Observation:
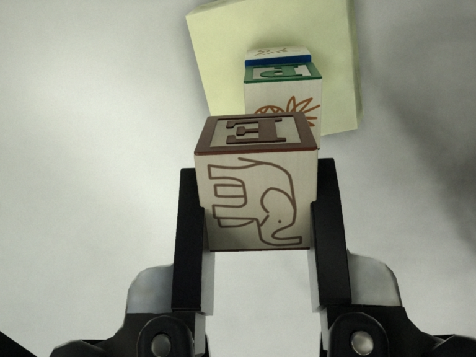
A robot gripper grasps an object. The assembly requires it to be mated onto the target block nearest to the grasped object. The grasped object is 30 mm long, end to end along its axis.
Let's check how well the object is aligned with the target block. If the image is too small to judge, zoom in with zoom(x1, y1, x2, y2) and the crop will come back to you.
zoom(140, 0, 400, 260)
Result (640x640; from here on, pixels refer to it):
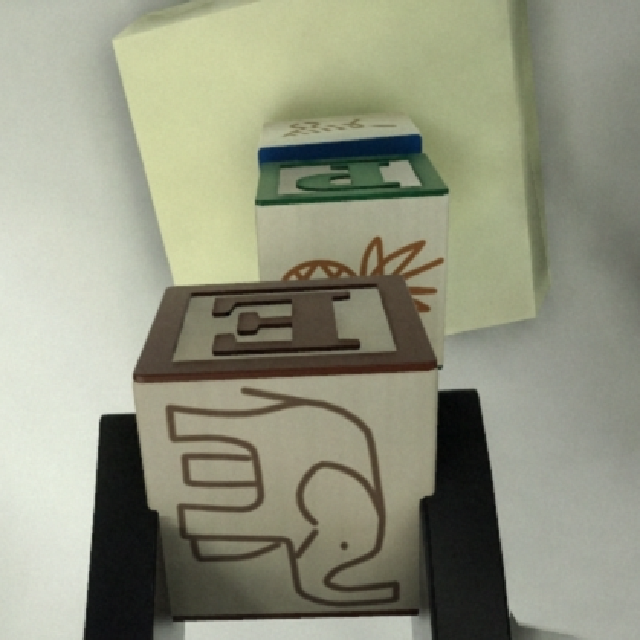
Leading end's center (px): (288, 388)
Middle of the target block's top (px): (352, 289)
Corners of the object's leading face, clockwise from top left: (165, 285), (403, 273), (401, 483), (187, 490)
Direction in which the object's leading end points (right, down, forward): [0.04, -0.45, 0.89]
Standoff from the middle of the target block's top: 31 mm
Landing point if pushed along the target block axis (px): (290, 309)
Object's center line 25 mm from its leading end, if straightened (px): (287, 486)
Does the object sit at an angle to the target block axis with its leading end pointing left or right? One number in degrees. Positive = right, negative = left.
-1
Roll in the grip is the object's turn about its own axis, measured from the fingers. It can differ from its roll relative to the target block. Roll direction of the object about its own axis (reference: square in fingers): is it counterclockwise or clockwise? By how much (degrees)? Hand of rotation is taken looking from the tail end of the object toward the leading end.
Clockwise, 1°
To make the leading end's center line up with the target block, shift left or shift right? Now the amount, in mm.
Right, 10 mm
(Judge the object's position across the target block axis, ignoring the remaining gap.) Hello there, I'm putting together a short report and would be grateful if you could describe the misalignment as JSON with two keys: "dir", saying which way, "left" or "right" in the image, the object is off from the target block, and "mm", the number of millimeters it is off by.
{"dir": "left", "mm": 10}
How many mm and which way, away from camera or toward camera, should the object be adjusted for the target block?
2 mm toward the camera.
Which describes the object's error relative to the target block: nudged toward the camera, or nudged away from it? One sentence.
It's nudged away from the camera.
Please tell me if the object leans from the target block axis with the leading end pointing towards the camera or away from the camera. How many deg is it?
Away, 1°
